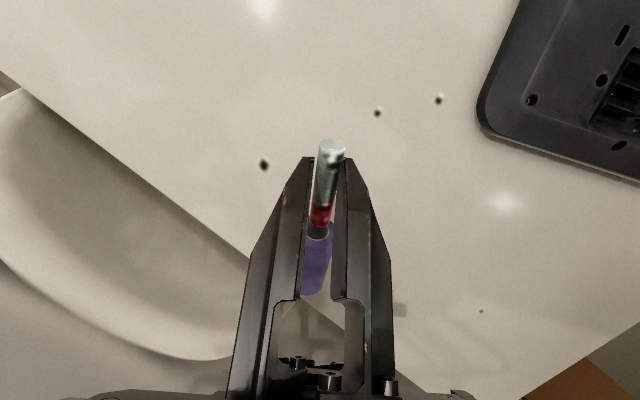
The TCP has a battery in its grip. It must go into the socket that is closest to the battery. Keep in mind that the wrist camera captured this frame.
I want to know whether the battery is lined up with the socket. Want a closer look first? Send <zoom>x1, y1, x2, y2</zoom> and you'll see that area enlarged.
<zoom>250, 150, 360, 260</zoom>
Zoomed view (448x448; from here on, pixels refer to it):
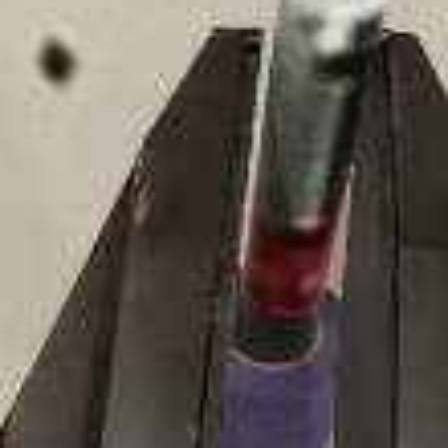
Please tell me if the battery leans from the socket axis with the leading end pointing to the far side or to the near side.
far side
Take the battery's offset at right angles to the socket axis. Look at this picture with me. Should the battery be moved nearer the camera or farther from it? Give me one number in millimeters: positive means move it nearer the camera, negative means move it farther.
+1.7 mm
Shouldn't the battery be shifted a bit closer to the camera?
Yes
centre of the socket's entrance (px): (271, 326)
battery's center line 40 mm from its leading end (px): (330, 18)
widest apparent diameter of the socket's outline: 95 px
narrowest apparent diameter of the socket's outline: 72 px
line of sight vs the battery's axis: 41°
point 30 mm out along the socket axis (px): (309, 140)
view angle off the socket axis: 41°
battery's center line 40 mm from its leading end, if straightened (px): (340, 12)
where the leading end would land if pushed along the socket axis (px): (276, 317)
